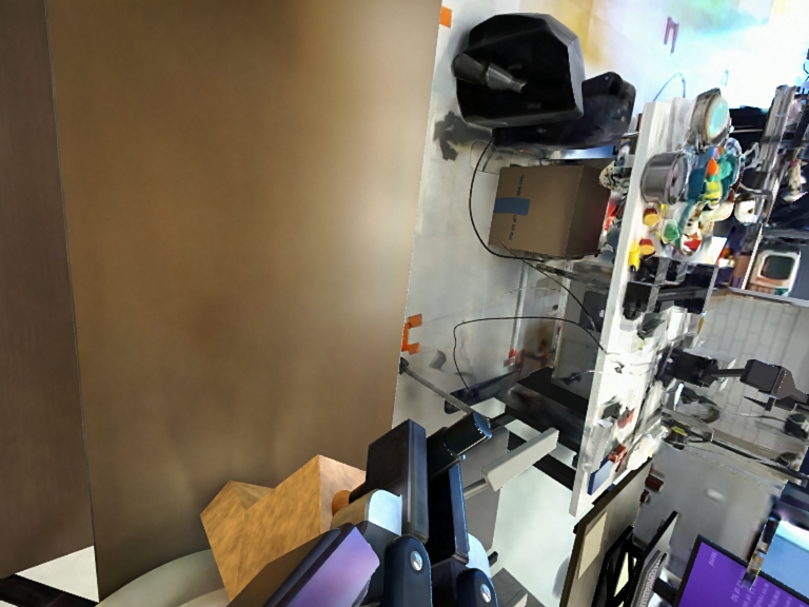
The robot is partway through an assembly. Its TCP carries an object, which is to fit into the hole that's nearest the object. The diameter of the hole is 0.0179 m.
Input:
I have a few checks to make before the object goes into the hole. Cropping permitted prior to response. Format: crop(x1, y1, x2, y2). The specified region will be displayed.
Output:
crop(260, 407, 460, 607)
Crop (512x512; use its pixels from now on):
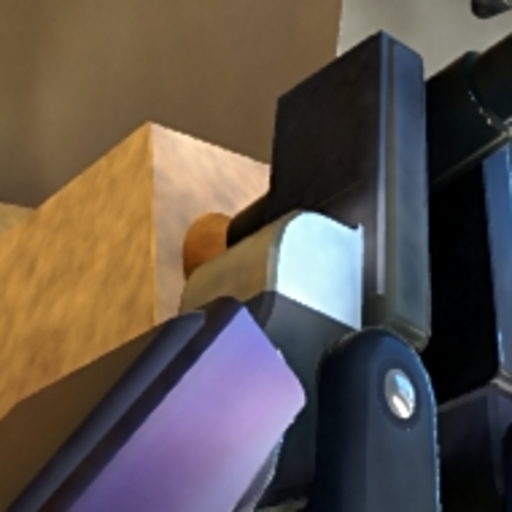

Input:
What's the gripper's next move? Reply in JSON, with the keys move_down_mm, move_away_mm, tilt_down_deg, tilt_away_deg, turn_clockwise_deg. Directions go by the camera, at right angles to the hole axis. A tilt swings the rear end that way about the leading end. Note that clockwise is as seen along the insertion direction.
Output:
{"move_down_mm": 0.2, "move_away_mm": 1.9, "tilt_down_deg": 0, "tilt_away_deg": 2, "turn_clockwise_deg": 0}
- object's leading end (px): x=256, y=253
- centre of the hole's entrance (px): x=229, y=274
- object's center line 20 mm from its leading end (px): x=357, y=185
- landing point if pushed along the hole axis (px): x=221, y=278
